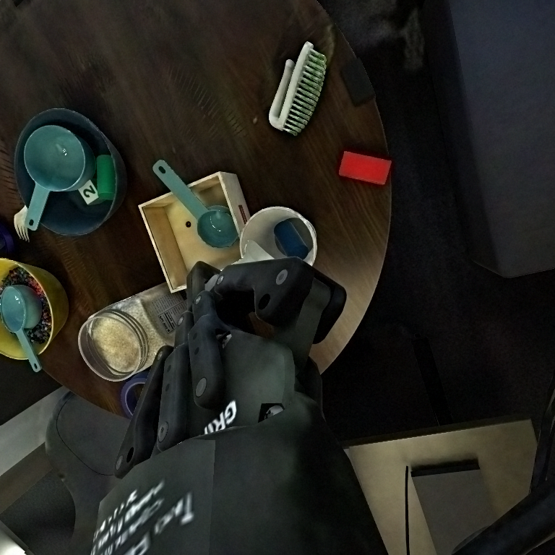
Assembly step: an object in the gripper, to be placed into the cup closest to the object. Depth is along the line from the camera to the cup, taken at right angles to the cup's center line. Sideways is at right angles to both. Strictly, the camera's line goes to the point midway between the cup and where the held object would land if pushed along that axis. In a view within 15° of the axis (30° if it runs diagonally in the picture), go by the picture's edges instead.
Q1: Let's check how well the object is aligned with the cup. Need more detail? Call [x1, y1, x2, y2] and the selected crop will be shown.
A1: [190, 160, 330, 300]
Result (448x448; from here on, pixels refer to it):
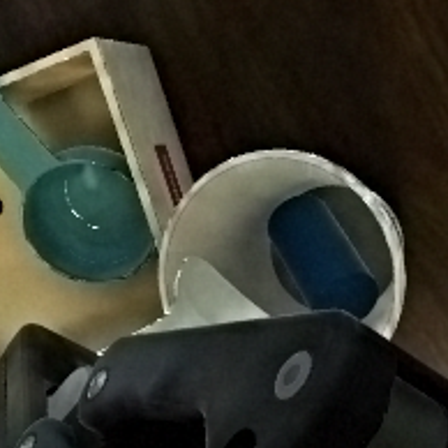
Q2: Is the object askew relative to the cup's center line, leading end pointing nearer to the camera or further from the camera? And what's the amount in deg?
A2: 0 degrees
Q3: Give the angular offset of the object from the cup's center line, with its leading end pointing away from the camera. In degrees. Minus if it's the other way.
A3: 0
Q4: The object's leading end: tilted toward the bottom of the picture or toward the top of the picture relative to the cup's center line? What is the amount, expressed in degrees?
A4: 0 degrees
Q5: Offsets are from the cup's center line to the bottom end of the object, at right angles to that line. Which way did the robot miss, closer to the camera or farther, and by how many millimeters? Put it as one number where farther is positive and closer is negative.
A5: -4.3 mm
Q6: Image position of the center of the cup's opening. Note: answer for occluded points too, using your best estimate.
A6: (277, 278)
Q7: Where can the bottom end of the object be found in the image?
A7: (243, 298)
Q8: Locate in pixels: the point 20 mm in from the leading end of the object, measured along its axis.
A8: (224, 309)
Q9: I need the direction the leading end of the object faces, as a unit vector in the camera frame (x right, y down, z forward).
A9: [0.23, -0.22, 0.95]
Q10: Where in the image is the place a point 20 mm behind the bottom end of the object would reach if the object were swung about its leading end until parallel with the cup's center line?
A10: (224, 308)
